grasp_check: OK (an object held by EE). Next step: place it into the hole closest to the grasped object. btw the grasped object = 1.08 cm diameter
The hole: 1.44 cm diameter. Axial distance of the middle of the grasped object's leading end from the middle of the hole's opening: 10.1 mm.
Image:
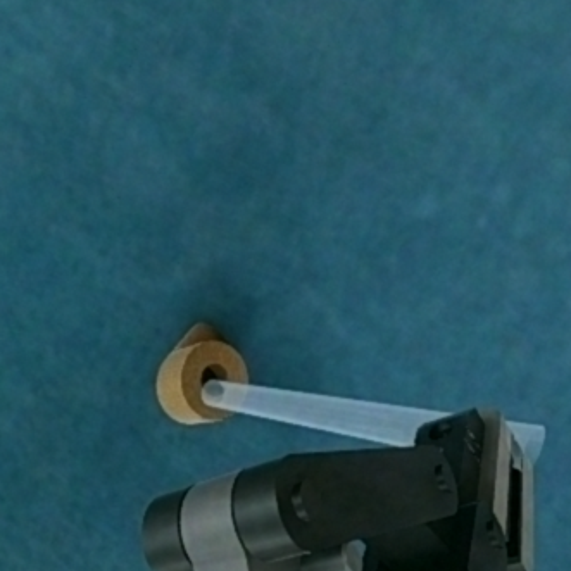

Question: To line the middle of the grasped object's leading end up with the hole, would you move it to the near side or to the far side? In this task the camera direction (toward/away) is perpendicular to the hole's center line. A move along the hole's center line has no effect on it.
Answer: Far side
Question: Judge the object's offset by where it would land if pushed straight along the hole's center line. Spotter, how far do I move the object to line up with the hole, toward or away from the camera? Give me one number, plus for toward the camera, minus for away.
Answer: -7.4 mm
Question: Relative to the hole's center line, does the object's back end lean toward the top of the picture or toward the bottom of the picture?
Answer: Down
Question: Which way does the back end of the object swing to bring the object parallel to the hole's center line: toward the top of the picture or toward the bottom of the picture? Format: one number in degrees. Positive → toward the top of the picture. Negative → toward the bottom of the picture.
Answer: 7.9
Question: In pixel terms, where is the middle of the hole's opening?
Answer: (215, 379)
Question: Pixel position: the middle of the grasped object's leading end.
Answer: (212, 392)
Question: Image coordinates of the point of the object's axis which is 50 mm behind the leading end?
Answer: (266, 402)
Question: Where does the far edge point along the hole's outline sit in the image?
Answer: (228, 377)
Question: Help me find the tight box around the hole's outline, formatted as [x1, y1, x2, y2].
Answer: [200, 363, 228, 396]
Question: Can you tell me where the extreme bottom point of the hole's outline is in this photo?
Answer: (217, 396)
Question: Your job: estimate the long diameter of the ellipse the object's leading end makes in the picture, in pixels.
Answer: 26 px
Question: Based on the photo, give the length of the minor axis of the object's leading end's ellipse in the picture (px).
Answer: 22 px
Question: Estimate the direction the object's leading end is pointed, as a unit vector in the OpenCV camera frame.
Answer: [-0.47, 0.23, 0.85]
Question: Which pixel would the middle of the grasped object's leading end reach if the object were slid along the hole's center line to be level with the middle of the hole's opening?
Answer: (202, 394)
